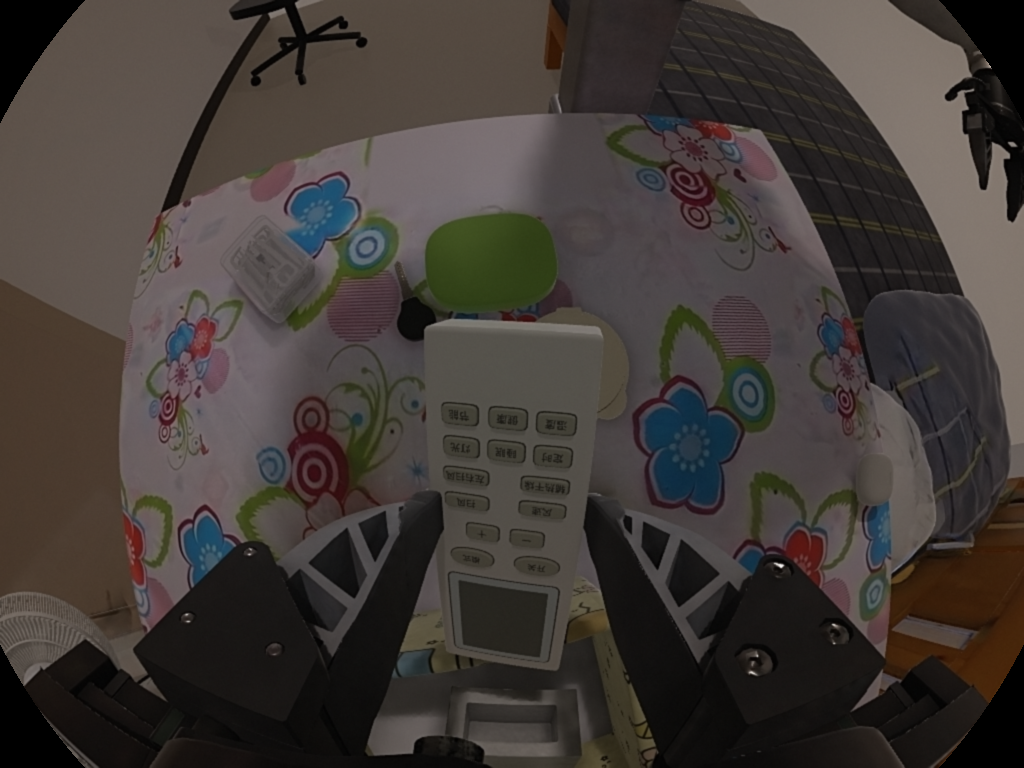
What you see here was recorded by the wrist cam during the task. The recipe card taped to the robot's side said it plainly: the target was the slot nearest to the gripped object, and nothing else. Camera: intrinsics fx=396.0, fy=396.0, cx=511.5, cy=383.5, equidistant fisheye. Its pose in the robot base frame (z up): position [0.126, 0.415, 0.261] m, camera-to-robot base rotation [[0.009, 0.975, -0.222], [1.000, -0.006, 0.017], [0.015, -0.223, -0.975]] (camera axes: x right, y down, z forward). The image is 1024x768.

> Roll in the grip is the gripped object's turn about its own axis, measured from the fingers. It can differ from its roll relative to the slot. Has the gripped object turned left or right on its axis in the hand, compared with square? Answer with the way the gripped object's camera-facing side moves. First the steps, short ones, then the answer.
Across its leading end, its midline runs from (452, 636) to (560, 653)
Square in the fingers, that would run from (450, 643) to (560, 645)
So it's rolled about 11° left
=> Left
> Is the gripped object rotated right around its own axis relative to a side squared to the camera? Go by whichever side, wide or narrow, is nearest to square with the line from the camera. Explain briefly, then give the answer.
Across its leading end, its midline runs from (452, 636) to (560, 653)
Square to the camera, that would run from (450, 642) to (560, 646)
So it's rolled about 10° left
=> No
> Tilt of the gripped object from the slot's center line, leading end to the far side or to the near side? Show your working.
If it were straight, the gripped object would be seen about 31° from end-on
It's seen about 37° from end-on
Its tail end leans 37 - 31 = 6° to the far side, so its leading end points to the near side
=> Near side
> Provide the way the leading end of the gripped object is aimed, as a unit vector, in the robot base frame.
[0.88, -0.03, -0.47]
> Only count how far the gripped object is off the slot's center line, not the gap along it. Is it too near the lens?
No
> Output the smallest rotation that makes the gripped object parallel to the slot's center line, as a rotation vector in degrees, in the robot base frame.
[0, 6, 0]
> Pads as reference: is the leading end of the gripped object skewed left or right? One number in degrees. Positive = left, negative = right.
0
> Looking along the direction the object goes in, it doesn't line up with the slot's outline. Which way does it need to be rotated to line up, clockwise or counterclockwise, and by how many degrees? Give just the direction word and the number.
counterclockwise 9
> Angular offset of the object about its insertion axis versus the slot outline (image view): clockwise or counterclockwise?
clockwise
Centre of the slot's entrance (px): (511, 723)
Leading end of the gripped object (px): (505, 646)
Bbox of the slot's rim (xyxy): [462, 702, 558, 742]
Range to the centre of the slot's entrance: 23.4 cm
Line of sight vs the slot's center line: 20°
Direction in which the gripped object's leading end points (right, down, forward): [-0.03, 0.96, 0.26]
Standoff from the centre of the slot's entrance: 75.2 mm
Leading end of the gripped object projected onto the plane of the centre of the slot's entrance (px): (504, 711)
